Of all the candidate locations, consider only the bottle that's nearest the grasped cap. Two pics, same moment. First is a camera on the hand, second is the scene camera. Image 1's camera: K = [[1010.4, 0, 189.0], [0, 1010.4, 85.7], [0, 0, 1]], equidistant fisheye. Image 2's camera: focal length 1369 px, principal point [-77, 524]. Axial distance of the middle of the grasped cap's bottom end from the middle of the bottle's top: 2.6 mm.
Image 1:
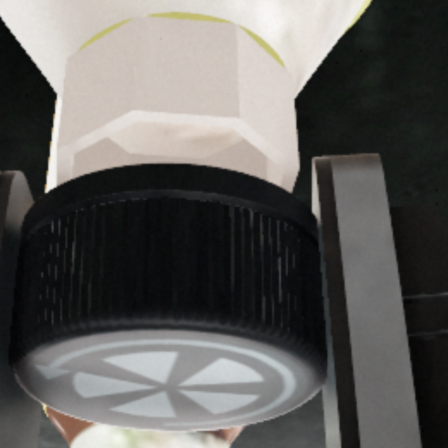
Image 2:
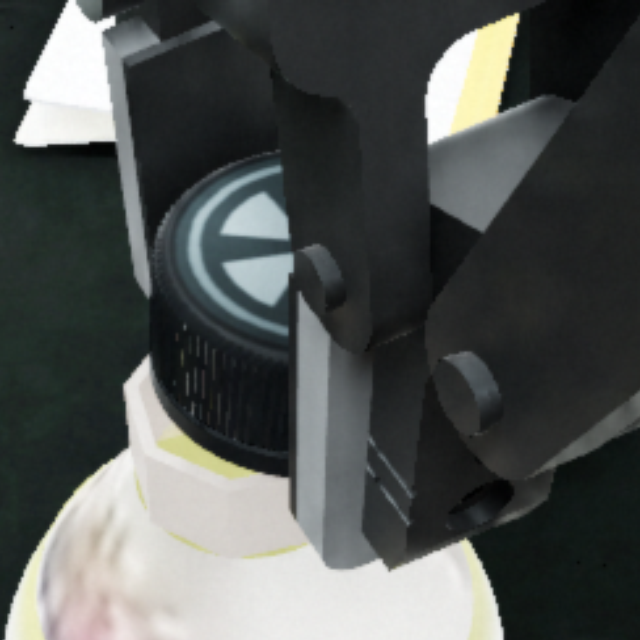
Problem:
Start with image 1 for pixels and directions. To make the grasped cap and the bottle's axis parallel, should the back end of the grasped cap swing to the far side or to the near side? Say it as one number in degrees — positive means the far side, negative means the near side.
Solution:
-4
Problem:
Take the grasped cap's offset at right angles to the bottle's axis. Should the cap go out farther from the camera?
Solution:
No
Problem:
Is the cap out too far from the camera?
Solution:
Yes
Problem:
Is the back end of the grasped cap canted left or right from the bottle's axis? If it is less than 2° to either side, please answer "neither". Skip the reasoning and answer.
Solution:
neither
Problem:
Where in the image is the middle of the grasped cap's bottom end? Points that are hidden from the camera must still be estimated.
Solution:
[171, 243]
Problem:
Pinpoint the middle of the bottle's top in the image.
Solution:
[174, 190]
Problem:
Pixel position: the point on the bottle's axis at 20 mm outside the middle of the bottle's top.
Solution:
[169, 367]
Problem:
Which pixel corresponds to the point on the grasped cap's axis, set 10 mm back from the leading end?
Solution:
[169, 330]
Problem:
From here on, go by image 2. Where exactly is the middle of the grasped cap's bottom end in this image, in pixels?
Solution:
[301, 362]
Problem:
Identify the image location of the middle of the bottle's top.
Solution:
[244, 393]
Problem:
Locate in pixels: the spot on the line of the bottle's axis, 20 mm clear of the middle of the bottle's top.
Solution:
[245, 256]
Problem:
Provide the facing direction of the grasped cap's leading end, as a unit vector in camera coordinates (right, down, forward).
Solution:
[0.12, 0.59, 0.80]
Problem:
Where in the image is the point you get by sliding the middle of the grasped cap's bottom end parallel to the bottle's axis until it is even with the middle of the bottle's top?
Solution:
[300, 378]
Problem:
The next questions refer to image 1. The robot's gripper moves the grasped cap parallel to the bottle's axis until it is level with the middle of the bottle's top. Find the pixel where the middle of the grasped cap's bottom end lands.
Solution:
[172, 223]
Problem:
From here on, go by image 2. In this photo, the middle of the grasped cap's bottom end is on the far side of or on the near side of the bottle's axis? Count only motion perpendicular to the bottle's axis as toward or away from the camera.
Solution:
Far side
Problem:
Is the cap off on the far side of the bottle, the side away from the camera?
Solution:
Yes
